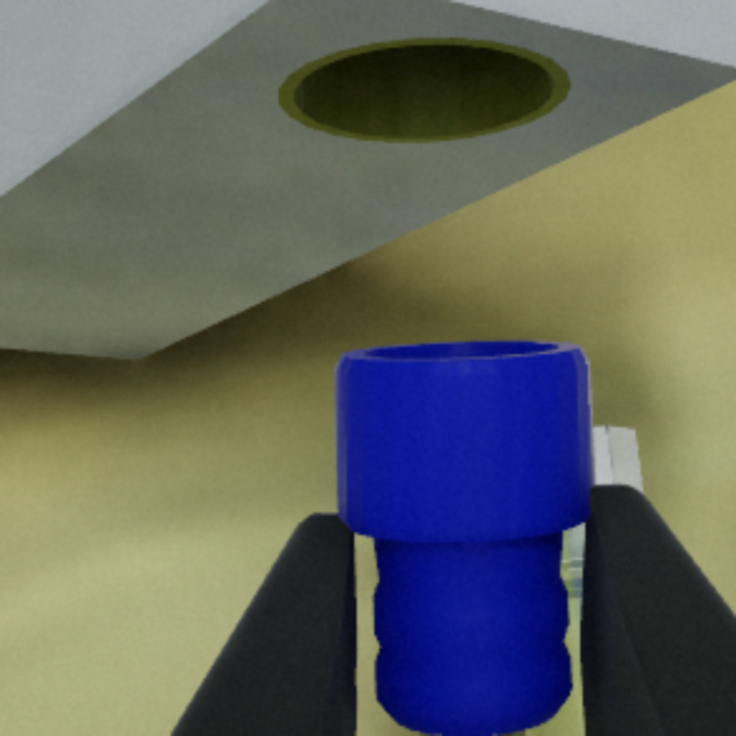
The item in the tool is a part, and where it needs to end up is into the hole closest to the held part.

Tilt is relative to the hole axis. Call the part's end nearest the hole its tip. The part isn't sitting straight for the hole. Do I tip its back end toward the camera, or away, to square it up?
Toward
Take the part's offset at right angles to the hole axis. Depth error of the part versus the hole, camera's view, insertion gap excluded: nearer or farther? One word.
farther
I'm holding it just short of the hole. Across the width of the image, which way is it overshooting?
To the right.
